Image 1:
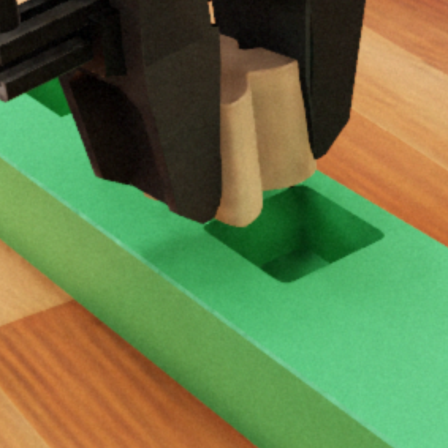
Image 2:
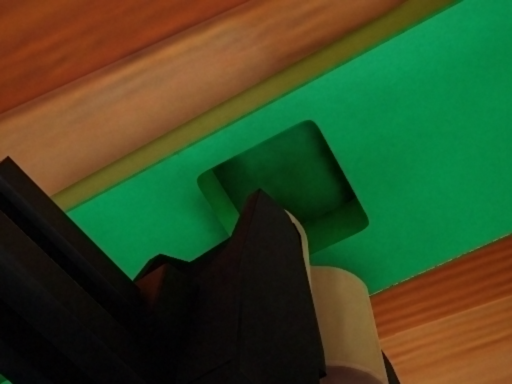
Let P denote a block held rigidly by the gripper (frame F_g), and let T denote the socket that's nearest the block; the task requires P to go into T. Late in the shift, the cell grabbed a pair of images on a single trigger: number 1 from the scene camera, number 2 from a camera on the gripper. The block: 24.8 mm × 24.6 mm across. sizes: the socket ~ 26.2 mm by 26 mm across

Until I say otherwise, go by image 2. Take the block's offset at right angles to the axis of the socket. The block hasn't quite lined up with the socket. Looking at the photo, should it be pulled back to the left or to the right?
It should be pulled back to the right.
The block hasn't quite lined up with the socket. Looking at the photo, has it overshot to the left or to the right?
It has overshot to the left.
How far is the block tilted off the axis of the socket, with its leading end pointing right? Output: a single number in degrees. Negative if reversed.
+1
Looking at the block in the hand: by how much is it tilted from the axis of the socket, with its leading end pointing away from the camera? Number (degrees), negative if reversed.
-4
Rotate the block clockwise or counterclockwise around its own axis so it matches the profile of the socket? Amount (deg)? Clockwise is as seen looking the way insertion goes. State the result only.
14° clockwise
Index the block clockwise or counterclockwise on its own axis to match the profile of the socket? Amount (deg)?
14° clockwise
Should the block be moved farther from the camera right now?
No
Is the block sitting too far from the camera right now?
Yes
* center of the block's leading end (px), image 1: (231,183)
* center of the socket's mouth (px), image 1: (294,231)
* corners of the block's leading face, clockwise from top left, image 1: (139,197), (220,140), (322,170), (242,230)
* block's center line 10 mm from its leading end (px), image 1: (225,137)
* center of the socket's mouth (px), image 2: (283,202)
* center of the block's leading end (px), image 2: (277,284)
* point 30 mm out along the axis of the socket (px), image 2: (289,284)
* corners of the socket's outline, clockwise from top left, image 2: (192,177), (313,114), (372,226), (257,279)
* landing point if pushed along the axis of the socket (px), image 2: (276,254)
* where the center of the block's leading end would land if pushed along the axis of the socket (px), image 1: (233,234)
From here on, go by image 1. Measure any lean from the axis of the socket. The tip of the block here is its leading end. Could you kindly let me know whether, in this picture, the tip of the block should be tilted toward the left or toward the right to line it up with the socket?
The tip should be tilted toward the left.
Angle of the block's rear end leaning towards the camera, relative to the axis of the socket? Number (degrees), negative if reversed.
-1
